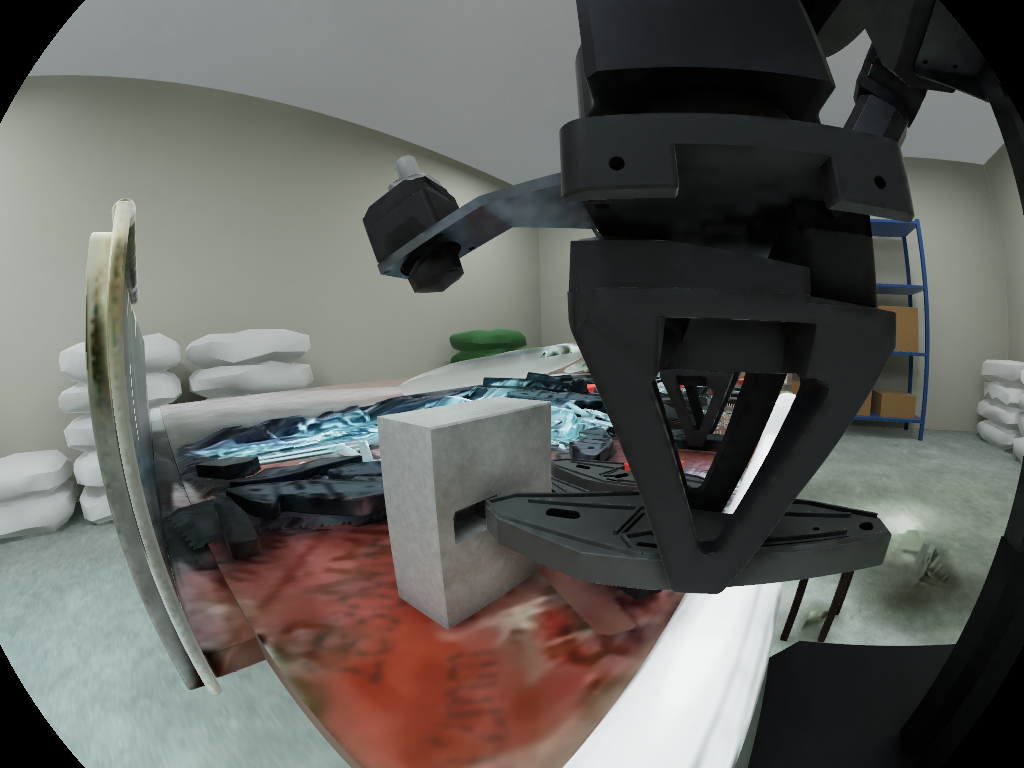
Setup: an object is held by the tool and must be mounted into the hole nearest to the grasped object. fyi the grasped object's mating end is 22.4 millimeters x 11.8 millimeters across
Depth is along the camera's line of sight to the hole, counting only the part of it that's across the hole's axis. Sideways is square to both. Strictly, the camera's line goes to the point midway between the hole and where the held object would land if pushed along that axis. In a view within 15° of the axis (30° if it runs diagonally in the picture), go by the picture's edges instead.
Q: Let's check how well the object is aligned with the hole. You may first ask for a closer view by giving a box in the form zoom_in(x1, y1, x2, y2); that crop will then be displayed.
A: zoom_in(400, 360, 680, 640)
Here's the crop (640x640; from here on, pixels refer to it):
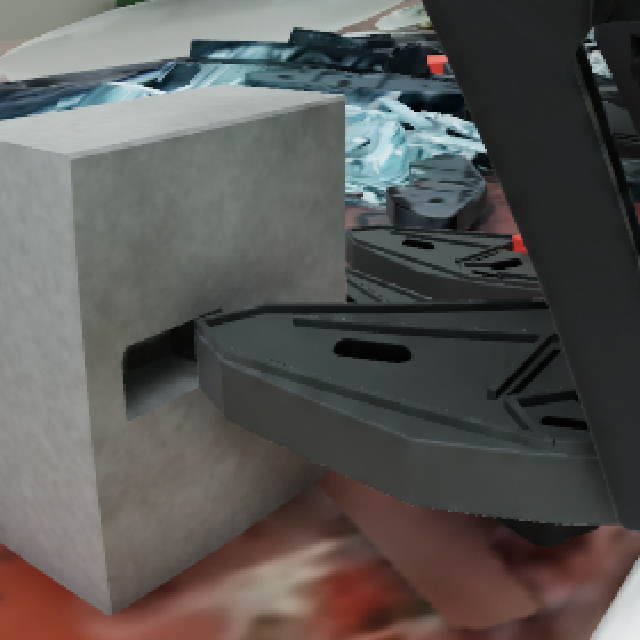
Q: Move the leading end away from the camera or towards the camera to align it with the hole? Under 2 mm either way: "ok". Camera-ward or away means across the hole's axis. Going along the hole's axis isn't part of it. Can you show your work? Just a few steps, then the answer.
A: Leading end at (197, 351), hole at (177, 362)
Gap along the axis ≈ 2.9 mm
Pushed straight in, it lands at (184, 347)
Its miss has a component of 1.7 px away from the camera
Scale that way ≈ 4.06 px/mm
Offset = 1.7 / 4.06 = 0.4 mm
Final answer: ok
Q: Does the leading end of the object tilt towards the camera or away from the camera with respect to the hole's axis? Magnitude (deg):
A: 12 degrees towards
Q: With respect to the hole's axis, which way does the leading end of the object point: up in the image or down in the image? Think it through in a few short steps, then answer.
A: Leading end at (197, 351)
50 mm back along its center line: (515, 393)
If it were straight, that would be at (485, 440)
The difference has a component of 57.1 px up in the image
At about 7.38 px/mm, that's 57.1 / 7.38 = 7.7 mm
Its tail end leans asin(7.7 / 50) = 9° that way, so its leading end points down in the image
Final answer: Down
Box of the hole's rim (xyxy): [121, 306, 226, 421]
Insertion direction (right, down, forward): [-0.77, -0.05, 0.64]
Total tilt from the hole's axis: 15 degrees
